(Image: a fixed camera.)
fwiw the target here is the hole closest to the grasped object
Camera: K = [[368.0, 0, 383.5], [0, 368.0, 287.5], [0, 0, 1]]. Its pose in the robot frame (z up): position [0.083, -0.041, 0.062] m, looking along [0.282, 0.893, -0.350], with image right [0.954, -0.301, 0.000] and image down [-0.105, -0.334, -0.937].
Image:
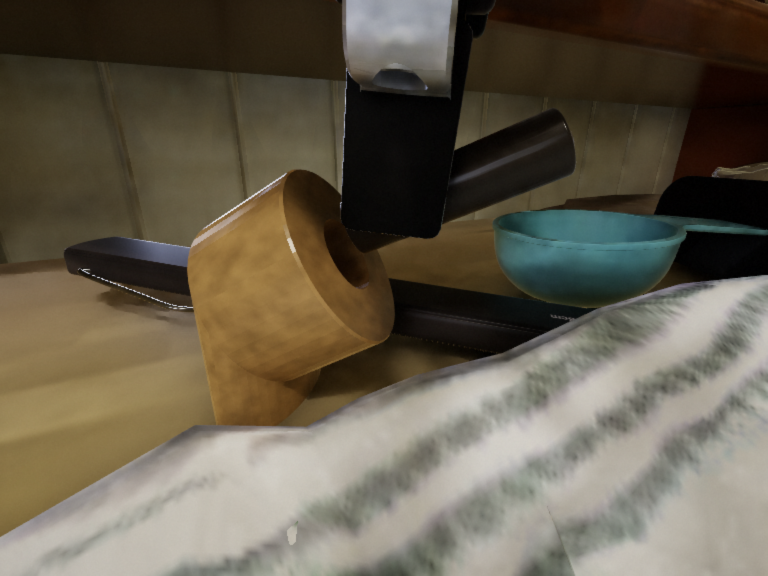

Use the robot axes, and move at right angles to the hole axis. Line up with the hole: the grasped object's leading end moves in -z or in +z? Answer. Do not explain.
-z
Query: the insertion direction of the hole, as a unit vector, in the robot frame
[-0.76, 0.42, -0.49]
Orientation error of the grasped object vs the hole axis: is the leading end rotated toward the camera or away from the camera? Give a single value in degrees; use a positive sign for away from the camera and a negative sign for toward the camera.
-2
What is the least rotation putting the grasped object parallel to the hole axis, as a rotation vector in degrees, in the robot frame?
[-2, -6, -2]
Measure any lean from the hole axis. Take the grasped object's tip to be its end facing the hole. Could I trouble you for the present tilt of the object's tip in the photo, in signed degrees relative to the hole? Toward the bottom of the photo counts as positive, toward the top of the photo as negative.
-6°
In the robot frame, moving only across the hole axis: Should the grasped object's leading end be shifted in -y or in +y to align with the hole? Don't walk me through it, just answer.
-y
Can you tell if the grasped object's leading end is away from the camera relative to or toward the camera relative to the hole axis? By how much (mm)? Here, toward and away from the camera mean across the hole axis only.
away, 5.6 mm
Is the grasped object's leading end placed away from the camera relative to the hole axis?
yes
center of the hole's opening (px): (347, 254)
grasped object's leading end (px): (351, 228)
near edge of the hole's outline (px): (334, 262)
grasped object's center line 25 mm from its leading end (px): (449, 187)
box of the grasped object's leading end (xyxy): [336, 200, 364, 255]
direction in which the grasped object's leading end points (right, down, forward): [-0.91, 0.32, 0.28]
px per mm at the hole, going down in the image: 4.3
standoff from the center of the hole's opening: 1.9 mm
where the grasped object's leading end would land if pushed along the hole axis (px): (345, 231)
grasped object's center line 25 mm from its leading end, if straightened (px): (444, 176)
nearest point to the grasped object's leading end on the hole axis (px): (354, 250)
